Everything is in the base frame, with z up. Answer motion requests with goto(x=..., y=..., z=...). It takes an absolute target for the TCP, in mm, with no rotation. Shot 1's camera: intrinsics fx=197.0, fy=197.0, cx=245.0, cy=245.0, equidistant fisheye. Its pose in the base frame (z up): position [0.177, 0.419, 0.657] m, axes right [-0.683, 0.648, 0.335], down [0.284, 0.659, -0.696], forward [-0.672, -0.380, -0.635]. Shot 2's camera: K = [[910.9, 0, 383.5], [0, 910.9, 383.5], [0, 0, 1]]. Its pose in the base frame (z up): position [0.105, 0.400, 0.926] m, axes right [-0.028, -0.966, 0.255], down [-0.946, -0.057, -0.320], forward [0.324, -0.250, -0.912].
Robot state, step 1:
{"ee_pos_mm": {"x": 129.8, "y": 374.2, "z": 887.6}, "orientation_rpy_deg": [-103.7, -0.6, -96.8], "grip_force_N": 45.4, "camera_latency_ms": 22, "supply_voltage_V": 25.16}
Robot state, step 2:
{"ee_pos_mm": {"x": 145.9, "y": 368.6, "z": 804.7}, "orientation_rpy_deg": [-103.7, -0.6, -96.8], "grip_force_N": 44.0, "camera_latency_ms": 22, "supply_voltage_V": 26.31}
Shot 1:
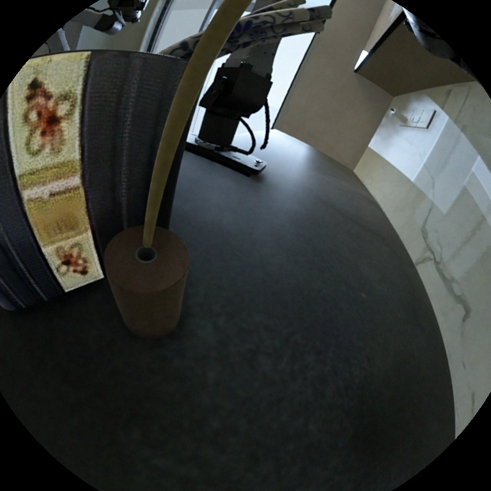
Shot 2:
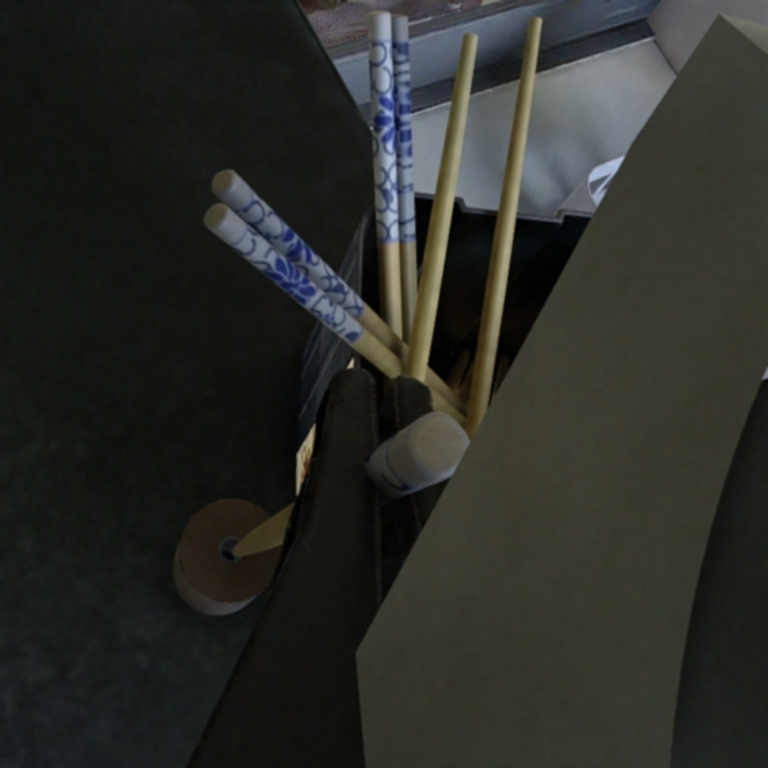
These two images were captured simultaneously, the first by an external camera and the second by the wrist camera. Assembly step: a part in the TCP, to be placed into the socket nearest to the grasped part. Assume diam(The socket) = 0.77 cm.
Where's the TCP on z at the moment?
804.7 mm
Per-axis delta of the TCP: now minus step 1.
{"x": 16.1, "y": -5.6, "z": -82.9}
